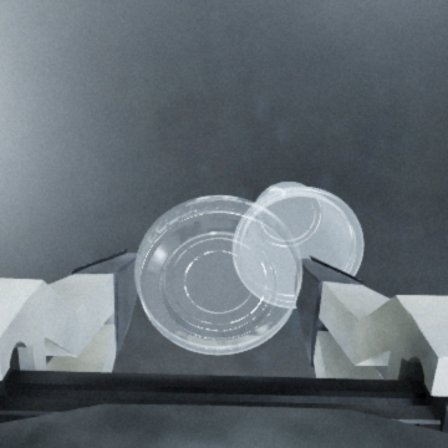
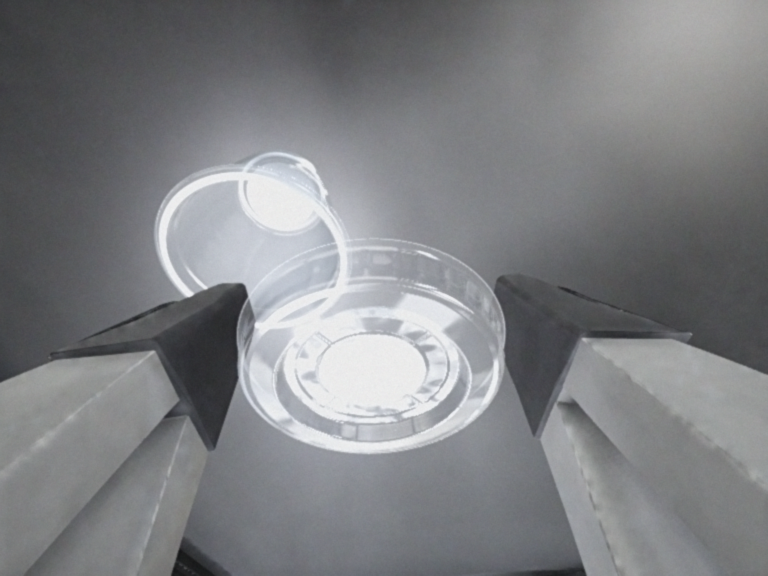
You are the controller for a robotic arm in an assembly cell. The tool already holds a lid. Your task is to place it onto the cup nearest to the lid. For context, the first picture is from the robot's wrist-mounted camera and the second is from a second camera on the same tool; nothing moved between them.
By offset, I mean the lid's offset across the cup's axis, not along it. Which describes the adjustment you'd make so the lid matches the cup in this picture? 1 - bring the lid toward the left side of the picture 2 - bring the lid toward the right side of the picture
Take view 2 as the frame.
1

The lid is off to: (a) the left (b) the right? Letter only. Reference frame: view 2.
b
